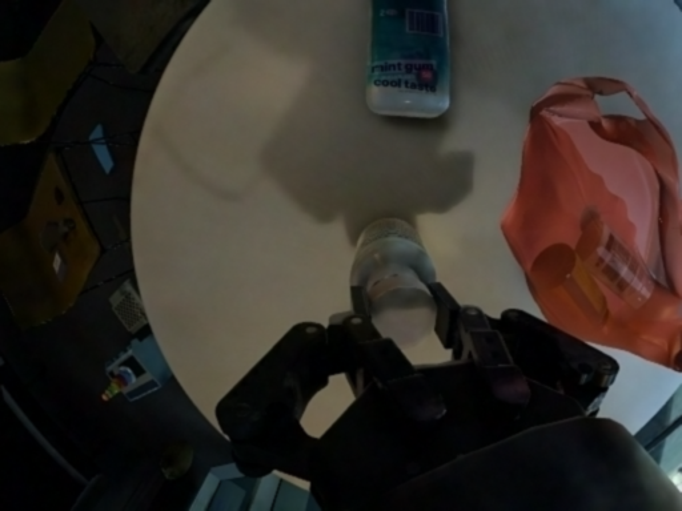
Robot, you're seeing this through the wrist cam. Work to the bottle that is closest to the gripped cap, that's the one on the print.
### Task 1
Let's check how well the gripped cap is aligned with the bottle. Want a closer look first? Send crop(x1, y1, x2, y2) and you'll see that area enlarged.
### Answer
crop(350, 230, 490, 370)
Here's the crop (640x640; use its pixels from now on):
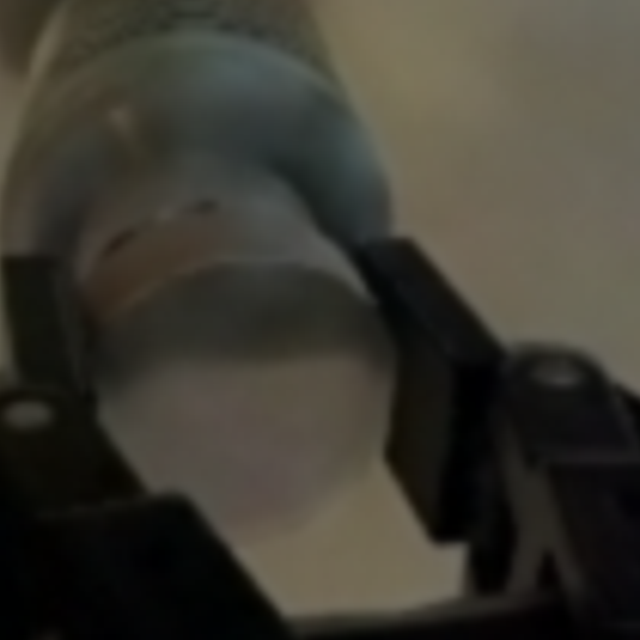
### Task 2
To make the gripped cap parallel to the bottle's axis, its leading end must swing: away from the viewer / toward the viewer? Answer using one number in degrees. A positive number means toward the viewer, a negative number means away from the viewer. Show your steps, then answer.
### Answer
Leading end at (214, 357)
10 mm back along its center line: (231, 401)
If it were straight, that would be at (218, 400)
The difference has a component of 3.3 px away from the viewer
At about 7.52 px/mm, that's 3.3 / 7.52 = 0.4 mm
Its tail end leans asin(0.4 / 10) = 2° that way, so its leading end points toward the viewer
So: -2
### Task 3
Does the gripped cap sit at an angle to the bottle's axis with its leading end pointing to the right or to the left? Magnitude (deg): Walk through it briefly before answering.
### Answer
Leading end at (214, 357)
10 mm back along its center line: (231, 401)
If it were straight, that would be at (218, 400)
The difference has a component of 12.3 px to the right
At about 8.82 px/mm, that's 12.3 / 8.82 = 1.4 mm
Its tail end leans asin(1.4 / 10) = 8° that way, so its leading end points to the left
So: Left, 8°
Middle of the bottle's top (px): (203, 318)
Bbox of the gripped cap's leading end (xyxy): [51, 207, 370, 490]
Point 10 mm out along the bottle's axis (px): (207, 358)
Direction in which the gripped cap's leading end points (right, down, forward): [-0.03, -0.35, 0.94]
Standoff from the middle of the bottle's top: 7.2 mm
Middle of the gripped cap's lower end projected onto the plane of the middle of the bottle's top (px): (211, 329)
